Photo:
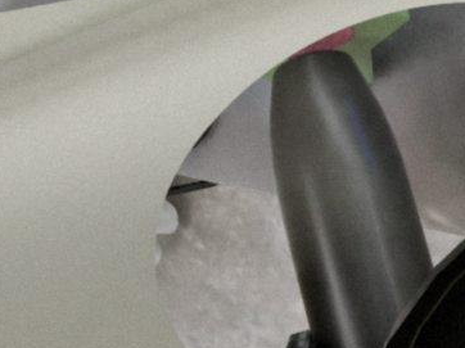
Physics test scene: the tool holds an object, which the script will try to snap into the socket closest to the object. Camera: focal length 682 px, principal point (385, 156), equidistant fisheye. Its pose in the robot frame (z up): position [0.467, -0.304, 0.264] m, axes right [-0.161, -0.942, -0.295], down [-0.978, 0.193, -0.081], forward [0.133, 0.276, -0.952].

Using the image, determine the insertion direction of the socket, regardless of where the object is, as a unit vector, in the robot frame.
[1.00, 0.00, 0.00]
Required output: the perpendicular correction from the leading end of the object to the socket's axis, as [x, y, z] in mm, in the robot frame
[0.0, 1.8, 2.8]
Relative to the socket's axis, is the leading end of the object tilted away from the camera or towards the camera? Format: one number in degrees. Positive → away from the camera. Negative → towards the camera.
4
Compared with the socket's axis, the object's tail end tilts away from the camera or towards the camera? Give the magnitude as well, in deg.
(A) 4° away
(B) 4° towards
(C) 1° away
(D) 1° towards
B
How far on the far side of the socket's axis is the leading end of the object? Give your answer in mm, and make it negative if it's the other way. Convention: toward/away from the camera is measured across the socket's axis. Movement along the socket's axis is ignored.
1.9
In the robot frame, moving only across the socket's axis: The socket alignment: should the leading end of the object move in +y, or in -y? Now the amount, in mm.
+y, 1.8 mm
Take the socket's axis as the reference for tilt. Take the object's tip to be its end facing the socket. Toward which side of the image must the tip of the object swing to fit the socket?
Right
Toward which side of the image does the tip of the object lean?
Left
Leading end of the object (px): (311, 64)
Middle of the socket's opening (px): (299, 40)
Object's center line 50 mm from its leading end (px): (351, 222)
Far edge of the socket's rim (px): (301, 56)
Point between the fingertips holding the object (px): (384, 340)
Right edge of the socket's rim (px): (352, 32)
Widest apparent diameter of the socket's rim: 105 px
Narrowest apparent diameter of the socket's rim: 34 px
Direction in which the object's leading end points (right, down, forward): [-0.26, -0.95, 0.19]
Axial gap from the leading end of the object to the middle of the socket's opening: 7.6 mm
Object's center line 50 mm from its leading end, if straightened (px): (335, 226)
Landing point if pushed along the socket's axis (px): (308, 41)
